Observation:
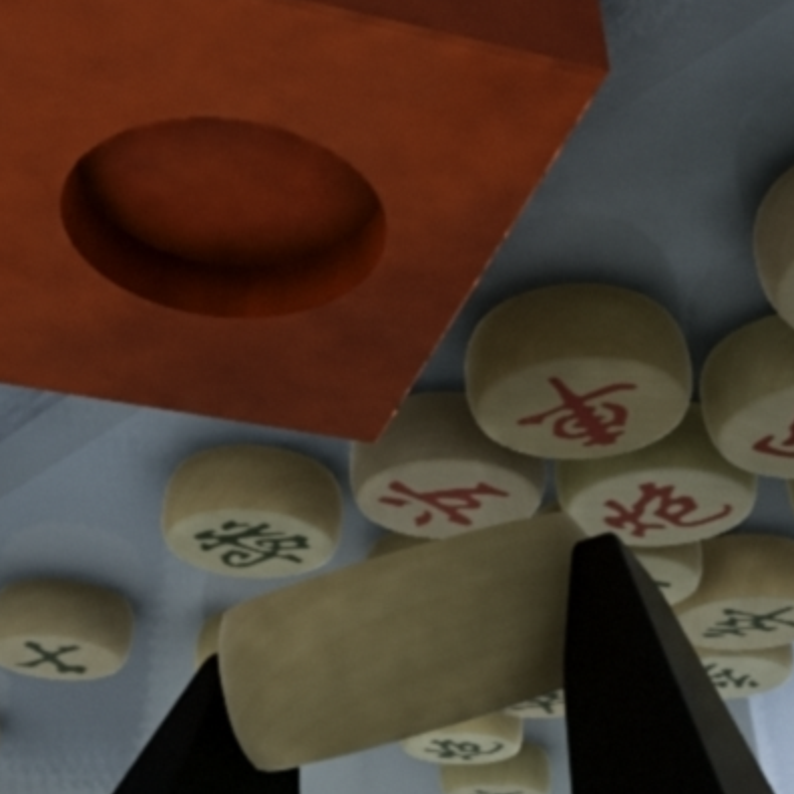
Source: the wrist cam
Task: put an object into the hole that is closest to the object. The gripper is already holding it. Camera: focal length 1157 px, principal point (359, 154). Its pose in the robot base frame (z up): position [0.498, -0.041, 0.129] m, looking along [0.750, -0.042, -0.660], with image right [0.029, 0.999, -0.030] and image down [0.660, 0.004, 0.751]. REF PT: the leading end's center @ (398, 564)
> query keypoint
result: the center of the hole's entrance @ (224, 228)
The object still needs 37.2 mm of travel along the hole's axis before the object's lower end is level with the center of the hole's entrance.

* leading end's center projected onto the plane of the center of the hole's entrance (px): (401, 248)
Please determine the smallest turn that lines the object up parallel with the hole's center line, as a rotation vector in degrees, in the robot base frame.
[17, -18, 0]
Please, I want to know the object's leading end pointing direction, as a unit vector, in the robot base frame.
[-0.31, -0.28, -0.91]
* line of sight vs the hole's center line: 53°
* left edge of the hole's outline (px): (61, 217)
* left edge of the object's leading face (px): (216, 615)
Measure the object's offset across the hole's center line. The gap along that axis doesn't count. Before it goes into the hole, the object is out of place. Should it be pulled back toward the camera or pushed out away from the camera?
Pulled back
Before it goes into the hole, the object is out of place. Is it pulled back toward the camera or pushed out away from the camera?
Pushed out
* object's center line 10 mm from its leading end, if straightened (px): (397, 674)
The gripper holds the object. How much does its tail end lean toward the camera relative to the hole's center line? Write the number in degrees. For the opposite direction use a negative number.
-17
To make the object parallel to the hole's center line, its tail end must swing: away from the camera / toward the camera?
toward
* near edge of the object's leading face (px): (437, 539)
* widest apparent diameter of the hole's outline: 328 px
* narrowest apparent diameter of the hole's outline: 198 px
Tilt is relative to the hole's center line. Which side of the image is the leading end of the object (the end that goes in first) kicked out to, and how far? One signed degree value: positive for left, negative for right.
18°
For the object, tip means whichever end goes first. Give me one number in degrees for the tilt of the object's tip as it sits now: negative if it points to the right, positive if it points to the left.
+18°
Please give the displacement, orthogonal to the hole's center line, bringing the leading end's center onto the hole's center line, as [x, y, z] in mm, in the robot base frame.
[-3.6, -20.2, 0.0]
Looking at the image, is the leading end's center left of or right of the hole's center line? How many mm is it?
20 mm right
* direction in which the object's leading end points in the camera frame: [-0.26, -0.89, 0.38]
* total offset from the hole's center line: 21 mm
